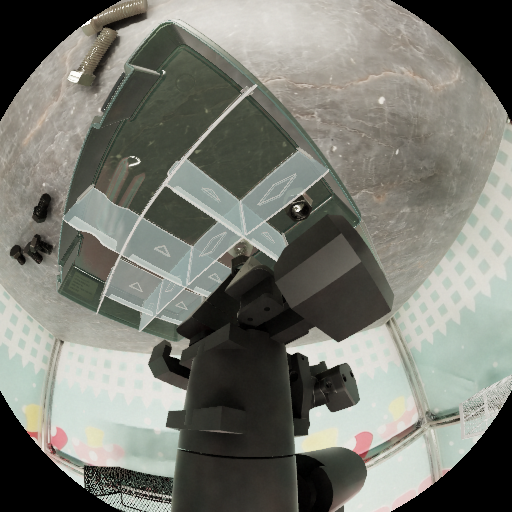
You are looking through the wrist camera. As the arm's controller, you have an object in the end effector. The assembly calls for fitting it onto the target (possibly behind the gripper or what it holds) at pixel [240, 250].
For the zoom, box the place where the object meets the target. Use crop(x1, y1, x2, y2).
crop(200, 210, 300, 310)
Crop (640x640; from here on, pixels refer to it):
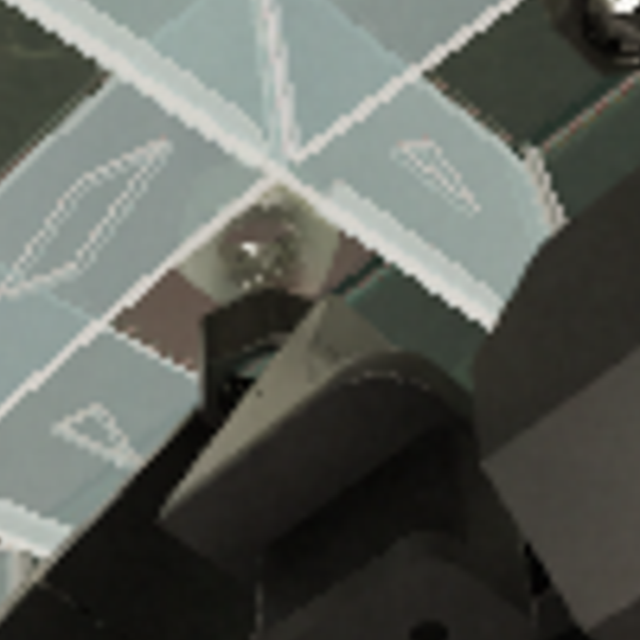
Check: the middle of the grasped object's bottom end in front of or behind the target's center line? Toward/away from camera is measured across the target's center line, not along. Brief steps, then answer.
Leading end at (266,341), target at (261,259)
Gap along the axis ≈ 15.7 mm
Pushed straight on, it lands at (259,269)
Its miss has a component of 9.7 px away from the viewer
Scale that way ≈ 4.54 px/mm
Offset = 9.7 / 4.54 = 2.1 mm
Final answer: Behind
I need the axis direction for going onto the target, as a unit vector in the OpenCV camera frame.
[-0.13, -0.70, 0.70]
